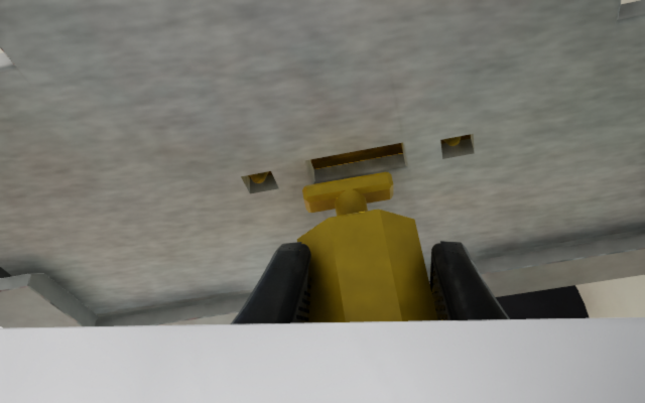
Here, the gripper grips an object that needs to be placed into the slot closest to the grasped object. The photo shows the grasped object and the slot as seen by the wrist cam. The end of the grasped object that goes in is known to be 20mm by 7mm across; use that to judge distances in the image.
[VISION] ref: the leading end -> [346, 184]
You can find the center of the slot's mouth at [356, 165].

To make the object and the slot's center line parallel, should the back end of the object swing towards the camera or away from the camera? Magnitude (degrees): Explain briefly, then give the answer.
If it were straight, the object would be seen about 54° from end-on
It's seen about 61° from end-on
Its back end leans 61 - 54 = 7° away from the camera, so its leading end points towards the camera
Answer: towards, 7°

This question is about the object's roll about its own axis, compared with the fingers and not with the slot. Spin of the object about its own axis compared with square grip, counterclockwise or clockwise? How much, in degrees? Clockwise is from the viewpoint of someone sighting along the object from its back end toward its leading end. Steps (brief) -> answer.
Across its leading end, its midline runs from [303, 191] to [390, 176]
Square in the fingers, that would run from [302, 190] to [390, 177]
So it's rolled about 2° counterclockwise
Answer: counterclockwise, 2°

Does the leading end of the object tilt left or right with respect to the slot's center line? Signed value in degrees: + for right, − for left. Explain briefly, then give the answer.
Leading end at [346, 184]
30 mm back along its center line: [369, 309]
If it were straight, that would be at [359, 304]
The difference has a component of 9.5 px right
At about 4.93 px/mm, that's 9.5 / 4.93 = 1.9 mm
Its back end leans asin(1.9 / 30) = 4° that way, so its leading end points left
Answer: -4

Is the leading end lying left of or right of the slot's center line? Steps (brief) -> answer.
Leading end at [346, 184], slot at [356, 165]
Gap along the axis ≈ 4.9 mm
Pushed straight in, it lands at [345, 166]
Its miss has a component of 12.0 px left
Scale that way ≈ 4.37 px/mm
Offset = 12.0 / 4.37 = 2.7 mm
Answer: left

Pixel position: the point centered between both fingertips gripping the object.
[370, 280]

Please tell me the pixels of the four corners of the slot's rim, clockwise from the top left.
[306, 162], [401, 144], [405, 167], [315, 184]

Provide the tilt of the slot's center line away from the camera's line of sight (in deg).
53°
